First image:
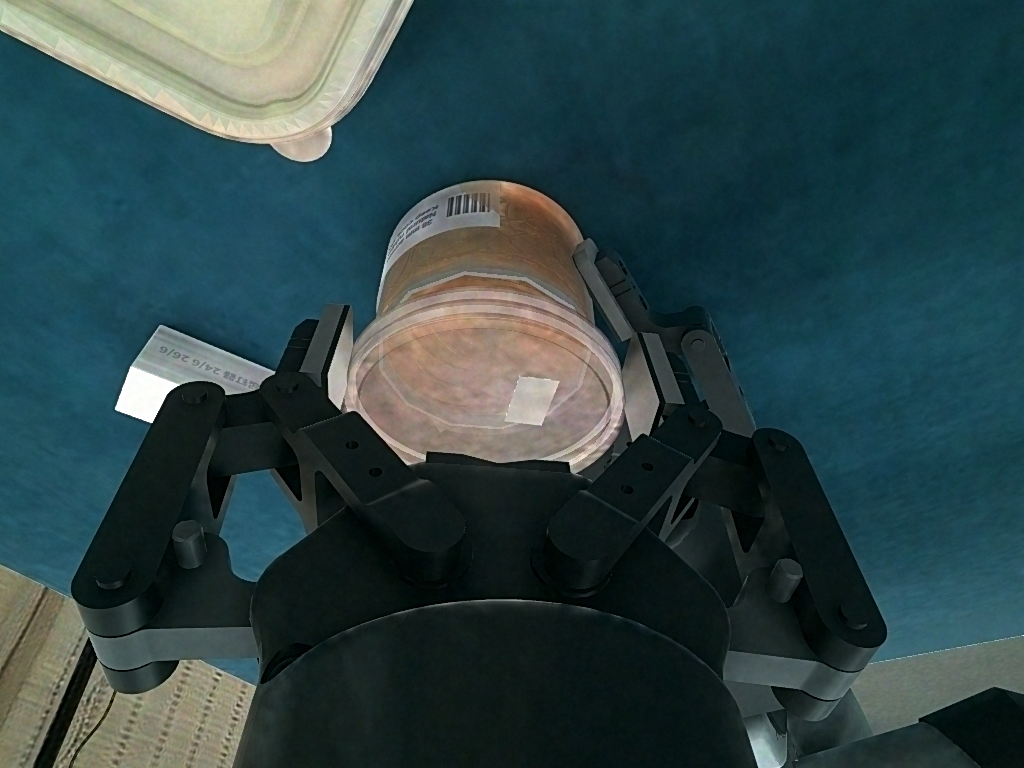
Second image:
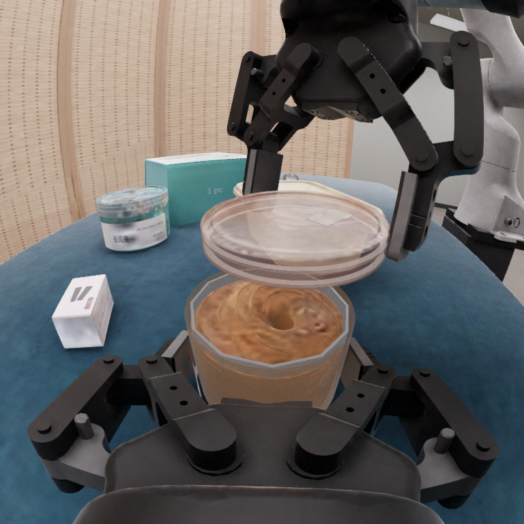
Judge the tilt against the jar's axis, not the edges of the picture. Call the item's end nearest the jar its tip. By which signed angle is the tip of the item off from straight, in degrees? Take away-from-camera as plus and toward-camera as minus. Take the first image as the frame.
-4°

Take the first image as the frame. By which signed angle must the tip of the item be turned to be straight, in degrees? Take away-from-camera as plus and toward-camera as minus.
+4°

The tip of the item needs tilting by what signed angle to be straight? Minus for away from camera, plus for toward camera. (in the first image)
-4°

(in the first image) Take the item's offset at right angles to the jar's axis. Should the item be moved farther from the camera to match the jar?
Yes
